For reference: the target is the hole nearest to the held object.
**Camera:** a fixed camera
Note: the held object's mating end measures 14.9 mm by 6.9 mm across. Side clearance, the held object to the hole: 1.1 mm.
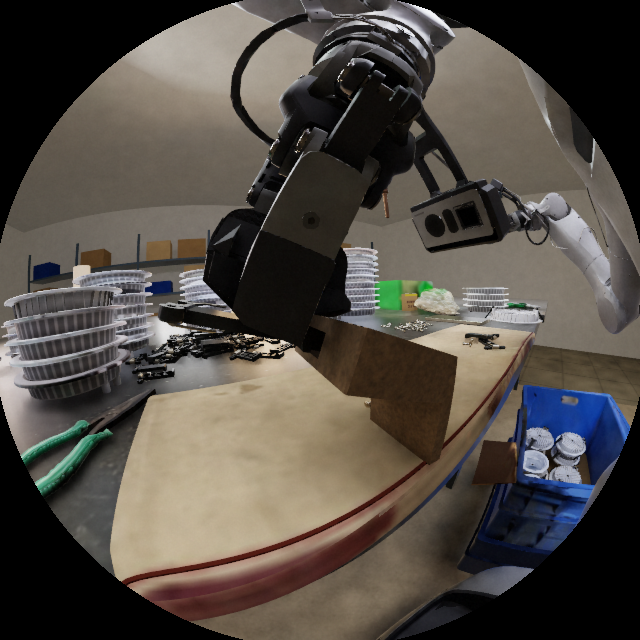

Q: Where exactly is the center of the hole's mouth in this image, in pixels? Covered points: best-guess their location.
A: (313, 340)
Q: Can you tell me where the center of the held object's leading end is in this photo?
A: (306, 338)
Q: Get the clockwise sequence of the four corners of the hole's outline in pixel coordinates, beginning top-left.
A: (309, 325), (325, 332), (317, 359), (302, 347)
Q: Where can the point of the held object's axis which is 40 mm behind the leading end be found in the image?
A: (192, 318)
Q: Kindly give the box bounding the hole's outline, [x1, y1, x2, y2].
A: [302, 325, 325, 359]
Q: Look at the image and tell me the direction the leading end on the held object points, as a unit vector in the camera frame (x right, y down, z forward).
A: [0.91, 0.18, 0.37]
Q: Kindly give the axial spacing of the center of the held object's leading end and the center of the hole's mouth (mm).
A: 2.7 mm
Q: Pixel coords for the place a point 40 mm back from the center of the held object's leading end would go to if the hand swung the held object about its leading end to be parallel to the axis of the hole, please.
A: (194, 307)
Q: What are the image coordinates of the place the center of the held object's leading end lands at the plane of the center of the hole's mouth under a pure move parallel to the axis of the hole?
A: (313, 340)
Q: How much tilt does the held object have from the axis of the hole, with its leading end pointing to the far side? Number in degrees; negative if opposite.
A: -1
